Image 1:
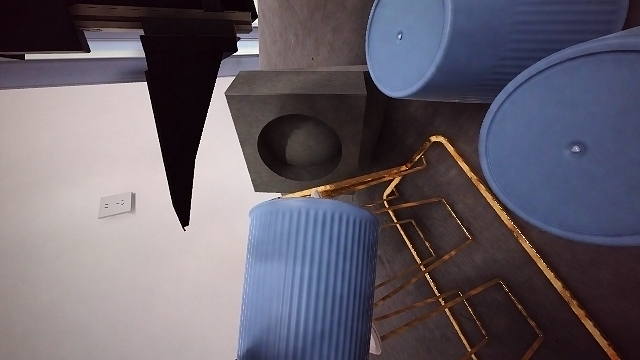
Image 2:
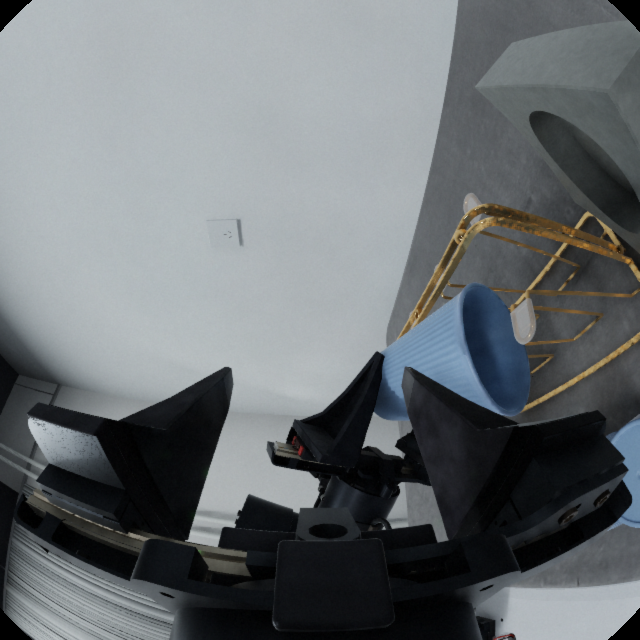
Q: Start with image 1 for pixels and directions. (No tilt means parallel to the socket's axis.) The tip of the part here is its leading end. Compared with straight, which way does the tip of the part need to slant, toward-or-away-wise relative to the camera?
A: Away from the camera

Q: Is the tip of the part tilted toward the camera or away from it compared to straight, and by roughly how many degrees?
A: Toward the camera, 16°

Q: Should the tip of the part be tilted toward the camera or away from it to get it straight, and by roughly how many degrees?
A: Away from the camera, 16°

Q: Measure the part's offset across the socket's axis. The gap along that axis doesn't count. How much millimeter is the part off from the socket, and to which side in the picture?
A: 20 mm to the right

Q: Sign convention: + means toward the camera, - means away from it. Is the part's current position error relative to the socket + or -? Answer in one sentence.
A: The error is +.

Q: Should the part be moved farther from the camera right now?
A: Yes

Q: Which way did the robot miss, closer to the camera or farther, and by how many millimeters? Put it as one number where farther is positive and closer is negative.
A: -33 mm
